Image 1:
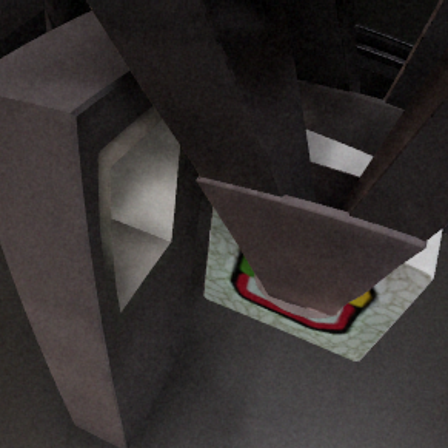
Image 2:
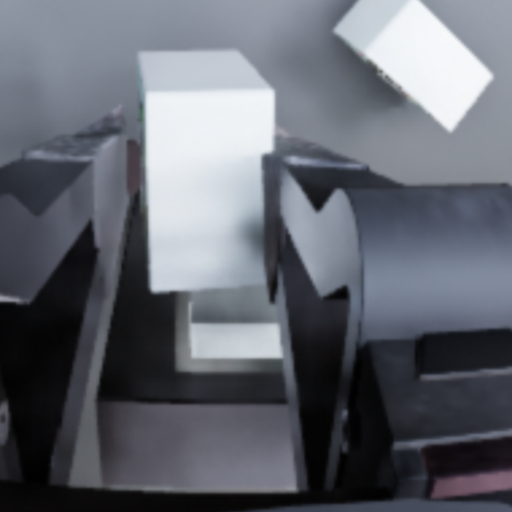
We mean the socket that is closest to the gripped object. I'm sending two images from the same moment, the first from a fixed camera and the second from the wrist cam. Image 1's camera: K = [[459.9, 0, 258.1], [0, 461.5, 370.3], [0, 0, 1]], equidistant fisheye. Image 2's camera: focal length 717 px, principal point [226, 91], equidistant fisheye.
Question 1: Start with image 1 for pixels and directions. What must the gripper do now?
Turn the gripped object 6.7° clockwise, as seen from its rear end. Shift the gripped object 6.0 mm down in the image and 8.5 mm toward the camera. Then push it straight in.
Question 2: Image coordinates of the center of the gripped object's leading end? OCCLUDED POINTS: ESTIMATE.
[229, 211]
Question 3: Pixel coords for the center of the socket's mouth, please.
[147, 213]
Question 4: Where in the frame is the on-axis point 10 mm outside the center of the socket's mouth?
[196, 232]
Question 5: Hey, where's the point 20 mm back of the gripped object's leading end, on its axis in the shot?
[325, 250]
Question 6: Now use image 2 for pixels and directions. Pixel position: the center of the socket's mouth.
[247, 306]
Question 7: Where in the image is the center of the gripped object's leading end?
[198, 248]
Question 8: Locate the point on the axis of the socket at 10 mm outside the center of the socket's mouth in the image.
[249, 263]
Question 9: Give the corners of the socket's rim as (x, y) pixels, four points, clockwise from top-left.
[190, 263], [292, 265], [316, 357], [189, 357]
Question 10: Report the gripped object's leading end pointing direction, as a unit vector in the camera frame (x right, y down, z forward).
[-0.01, 0.97, 0.25]
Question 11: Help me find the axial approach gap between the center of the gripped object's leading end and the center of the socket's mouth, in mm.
12.3
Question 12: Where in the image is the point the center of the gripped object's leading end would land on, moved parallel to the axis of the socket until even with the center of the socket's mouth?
[196, 301]
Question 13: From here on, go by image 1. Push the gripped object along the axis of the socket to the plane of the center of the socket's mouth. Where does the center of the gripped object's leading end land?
[173, 189]
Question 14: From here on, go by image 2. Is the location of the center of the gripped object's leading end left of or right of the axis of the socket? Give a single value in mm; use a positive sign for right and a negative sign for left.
-10.3
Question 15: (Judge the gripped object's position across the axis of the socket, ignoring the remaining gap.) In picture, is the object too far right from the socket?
No
